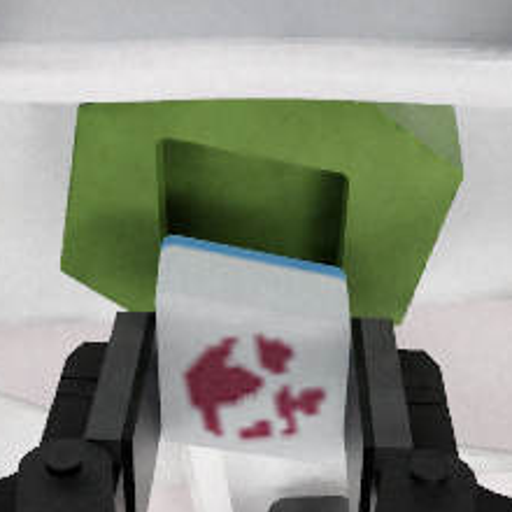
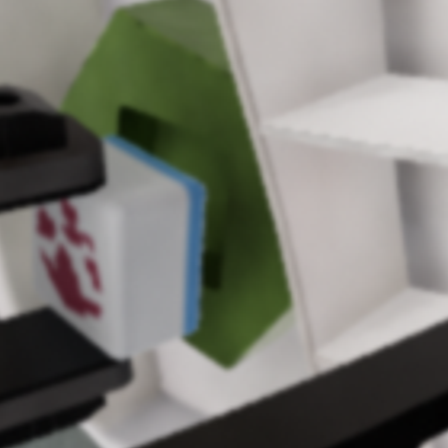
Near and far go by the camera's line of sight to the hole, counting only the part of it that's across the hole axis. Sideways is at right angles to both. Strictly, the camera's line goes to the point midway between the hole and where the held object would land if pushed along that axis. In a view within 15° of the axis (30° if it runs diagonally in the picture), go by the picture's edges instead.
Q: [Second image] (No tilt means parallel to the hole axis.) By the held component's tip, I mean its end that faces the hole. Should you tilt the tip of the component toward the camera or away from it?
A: away
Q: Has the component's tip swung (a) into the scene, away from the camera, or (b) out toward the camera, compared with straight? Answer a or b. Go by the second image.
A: b
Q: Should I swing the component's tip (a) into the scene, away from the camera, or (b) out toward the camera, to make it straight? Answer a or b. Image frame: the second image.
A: a
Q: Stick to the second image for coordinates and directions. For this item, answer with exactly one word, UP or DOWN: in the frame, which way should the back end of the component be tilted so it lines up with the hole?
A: DOWN
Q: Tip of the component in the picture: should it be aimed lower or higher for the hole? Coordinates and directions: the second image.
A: higher
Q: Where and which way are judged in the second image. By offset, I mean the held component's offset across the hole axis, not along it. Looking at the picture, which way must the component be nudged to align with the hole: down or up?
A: Up
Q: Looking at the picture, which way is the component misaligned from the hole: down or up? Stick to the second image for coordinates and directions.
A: Down
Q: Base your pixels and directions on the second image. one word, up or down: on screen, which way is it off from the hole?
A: down
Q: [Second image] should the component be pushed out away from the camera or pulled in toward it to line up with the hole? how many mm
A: pushed out away from the camera, 8.8 mm
